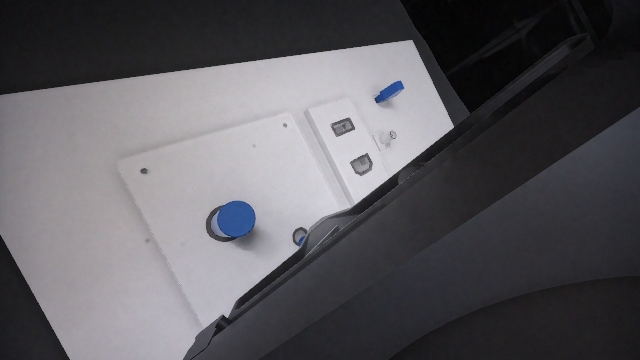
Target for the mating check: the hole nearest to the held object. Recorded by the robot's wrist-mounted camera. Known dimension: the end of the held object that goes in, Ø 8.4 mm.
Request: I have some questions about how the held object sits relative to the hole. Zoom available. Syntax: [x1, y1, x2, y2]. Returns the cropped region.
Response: [250, 180, 350, 280]
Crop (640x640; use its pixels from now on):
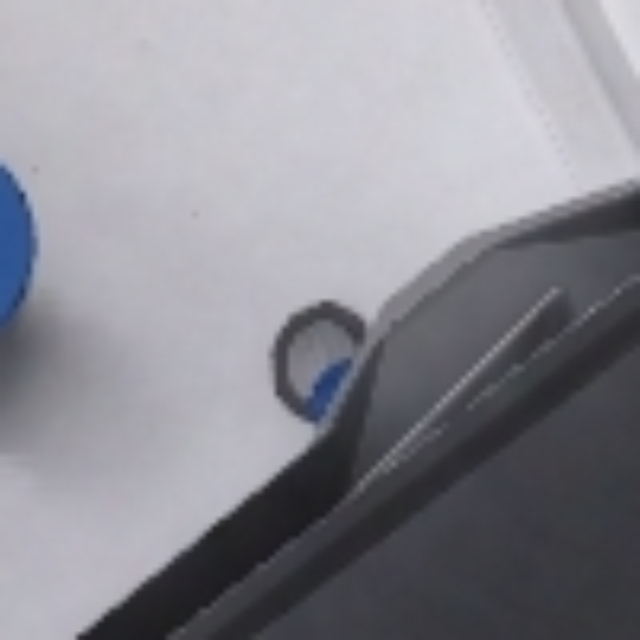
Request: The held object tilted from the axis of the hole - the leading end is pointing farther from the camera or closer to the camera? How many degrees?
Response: Unclear from this view: somewhere between 28° closer and 20° farther. I'd look again from closer, or from another side.
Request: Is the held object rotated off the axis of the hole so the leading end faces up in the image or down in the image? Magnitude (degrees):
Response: Can't tell exactly from this view: probably between 9° up and 39° down. A closer look or another angle would help.
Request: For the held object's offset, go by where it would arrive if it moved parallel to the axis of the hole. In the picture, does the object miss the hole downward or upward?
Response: It misses downward in the picture.
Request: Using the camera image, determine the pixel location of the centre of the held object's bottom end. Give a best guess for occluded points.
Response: (342, 404)
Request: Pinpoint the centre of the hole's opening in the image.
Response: (325, 363)
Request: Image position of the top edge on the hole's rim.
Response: (328, 321)
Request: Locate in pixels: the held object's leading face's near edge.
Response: (308, 402)
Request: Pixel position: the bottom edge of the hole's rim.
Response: (322, 406)
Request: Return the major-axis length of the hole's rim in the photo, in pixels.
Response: 84
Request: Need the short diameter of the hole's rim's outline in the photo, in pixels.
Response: 75
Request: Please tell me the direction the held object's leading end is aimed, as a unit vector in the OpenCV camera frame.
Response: [-0.60, 0.38, 0.70]
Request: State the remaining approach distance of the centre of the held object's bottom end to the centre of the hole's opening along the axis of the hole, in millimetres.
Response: 5.1 mm
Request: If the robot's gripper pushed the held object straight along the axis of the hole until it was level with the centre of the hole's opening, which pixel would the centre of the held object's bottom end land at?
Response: (322, 403)
